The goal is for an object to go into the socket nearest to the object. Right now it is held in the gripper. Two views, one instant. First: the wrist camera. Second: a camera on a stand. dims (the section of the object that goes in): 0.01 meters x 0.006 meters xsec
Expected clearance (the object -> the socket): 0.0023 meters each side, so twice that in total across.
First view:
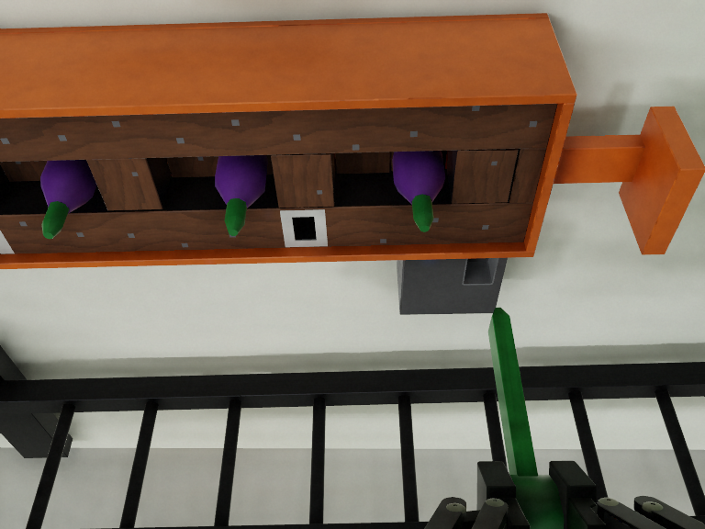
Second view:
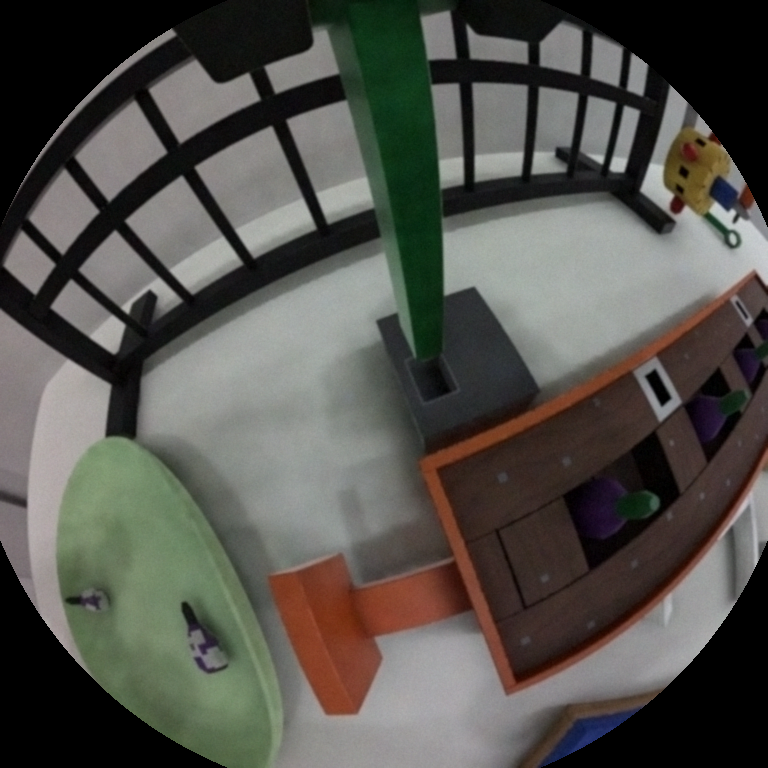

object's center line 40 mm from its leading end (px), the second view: [400, 177]
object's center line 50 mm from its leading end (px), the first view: [519, 447]
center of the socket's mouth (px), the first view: [480, 271]
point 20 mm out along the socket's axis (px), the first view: [487, 315]
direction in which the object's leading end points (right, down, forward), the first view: [0.00, -0.77, 0.64]
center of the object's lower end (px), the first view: [496, 312]
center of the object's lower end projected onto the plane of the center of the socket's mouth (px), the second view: [426, 387]

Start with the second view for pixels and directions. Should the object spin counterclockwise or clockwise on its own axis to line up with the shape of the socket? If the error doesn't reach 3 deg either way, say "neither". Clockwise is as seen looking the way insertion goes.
neither
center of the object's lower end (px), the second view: [422, 350]
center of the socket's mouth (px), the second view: [431, 375]
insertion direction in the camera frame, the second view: [0.18, 0.41, 0.90]
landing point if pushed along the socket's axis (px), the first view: [488, 265]

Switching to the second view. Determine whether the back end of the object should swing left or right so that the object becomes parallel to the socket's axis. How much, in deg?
0 deg

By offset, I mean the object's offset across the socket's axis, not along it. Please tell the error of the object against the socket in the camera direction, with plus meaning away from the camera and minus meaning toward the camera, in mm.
-3.7 mm

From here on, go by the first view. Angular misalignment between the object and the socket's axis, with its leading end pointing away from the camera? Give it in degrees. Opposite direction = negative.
0
